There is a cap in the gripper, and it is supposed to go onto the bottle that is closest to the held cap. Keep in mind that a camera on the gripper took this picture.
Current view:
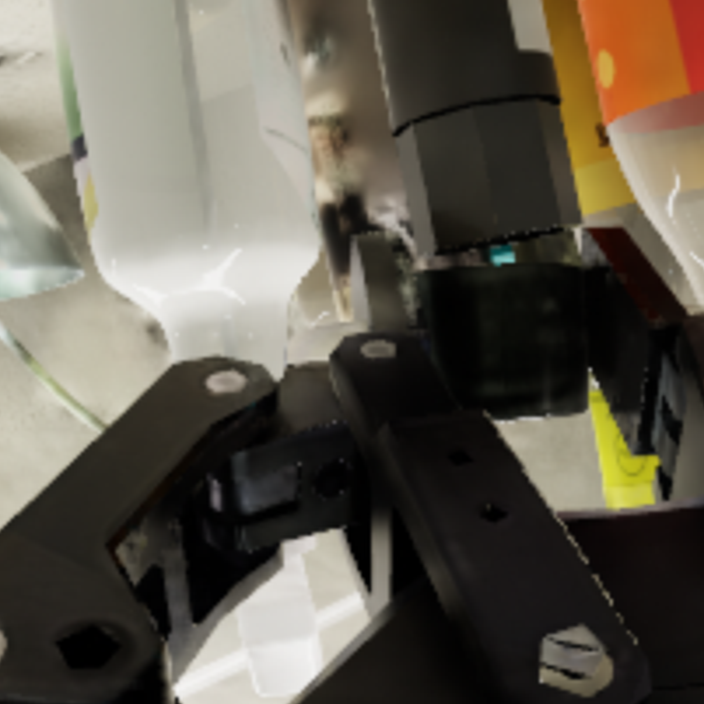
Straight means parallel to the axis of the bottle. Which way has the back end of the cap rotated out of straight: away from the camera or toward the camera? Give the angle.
Toward the camera, 4°

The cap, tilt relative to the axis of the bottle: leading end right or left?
Right
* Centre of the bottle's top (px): [500, 241]
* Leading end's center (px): [484, 274]
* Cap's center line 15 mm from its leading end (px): [489, 363]
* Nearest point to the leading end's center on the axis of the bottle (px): [505, 270]
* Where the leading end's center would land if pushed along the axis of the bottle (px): [479, 245]
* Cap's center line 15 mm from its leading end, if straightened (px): [500, 362]
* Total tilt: 8°
